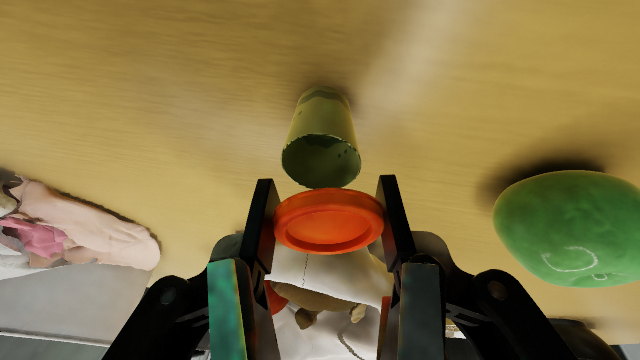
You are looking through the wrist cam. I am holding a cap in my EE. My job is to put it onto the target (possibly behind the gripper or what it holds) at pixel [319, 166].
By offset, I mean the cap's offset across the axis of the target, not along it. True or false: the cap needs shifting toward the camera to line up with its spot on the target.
True

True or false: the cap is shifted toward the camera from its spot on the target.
False

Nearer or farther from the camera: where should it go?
nearer

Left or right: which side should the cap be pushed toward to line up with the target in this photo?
left

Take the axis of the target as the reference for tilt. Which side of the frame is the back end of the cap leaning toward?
Right

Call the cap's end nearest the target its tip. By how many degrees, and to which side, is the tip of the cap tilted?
8° to the left
